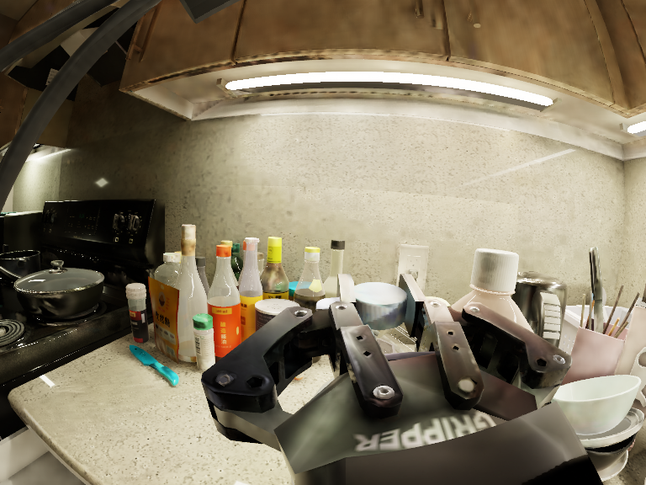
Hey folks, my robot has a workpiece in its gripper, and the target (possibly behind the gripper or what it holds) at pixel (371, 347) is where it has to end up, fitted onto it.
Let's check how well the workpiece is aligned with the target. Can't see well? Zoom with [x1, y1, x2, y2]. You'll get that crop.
[300, 270, 430, 400]
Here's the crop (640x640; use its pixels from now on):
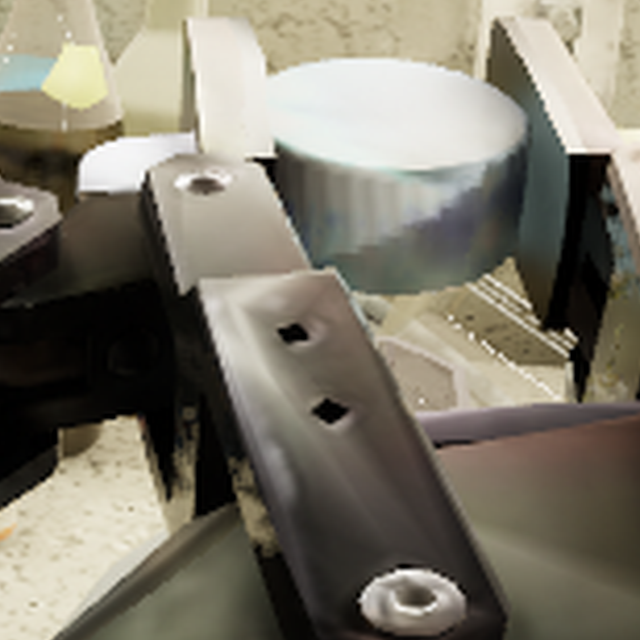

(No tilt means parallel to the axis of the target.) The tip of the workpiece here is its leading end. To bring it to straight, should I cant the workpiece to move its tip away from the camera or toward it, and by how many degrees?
Tip toward the camera, 9°

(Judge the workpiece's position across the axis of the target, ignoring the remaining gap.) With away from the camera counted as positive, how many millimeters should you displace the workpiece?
-11.5 mm

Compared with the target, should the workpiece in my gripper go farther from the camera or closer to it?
It should go closer to the camera.

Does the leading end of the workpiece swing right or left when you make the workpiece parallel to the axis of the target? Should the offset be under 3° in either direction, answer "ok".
ok

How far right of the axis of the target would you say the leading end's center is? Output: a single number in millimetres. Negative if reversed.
0.2

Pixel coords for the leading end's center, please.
x=375, y=224

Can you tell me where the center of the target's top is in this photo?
x=354, y=379

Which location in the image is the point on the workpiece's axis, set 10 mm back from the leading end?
x=384, y=145

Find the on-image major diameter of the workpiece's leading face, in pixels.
285

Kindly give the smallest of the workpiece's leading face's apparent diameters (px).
134

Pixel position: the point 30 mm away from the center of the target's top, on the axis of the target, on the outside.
x=386, y=117

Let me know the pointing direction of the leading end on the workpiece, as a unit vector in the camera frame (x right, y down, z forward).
[-0.02, 0.97, 0.24]

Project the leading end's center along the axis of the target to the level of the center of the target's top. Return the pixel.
x=361, y=337

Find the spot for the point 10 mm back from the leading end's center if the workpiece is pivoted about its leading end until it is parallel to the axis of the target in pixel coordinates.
x=385, y=140
